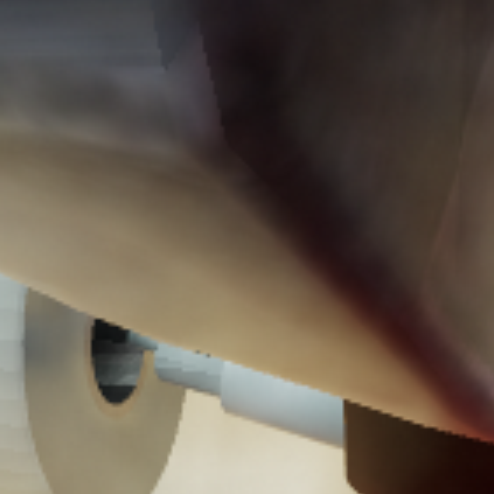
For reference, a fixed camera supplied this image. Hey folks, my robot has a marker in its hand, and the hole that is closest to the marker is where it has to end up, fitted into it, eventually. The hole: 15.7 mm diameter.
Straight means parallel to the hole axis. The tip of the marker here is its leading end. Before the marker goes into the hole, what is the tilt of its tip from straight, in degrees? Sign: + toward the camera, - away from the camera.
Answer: -4°

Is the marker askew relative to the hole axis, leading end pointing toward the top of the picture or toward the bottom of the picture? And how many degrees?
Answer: up, 12°

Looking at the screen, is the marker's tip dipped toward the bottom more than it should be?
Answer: No

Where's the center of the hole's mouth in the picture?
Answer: [119, 343]

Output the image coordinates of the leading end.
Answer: [128, 335]

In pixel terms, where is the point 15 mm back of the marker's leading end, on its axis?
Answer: [232, 364]

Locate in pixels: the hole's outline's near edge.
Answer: [91, 342]

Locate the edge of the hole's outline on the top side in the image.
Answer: [121, 279]

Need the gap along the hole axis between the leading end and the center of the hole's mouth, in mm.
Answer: 1.2 mm

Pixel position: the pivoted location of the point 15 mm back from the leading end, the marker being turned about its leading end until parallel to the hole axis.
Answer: [239, 338]

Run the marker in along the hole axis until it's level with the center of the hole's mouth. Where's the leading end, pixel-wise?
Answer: [119, 334]
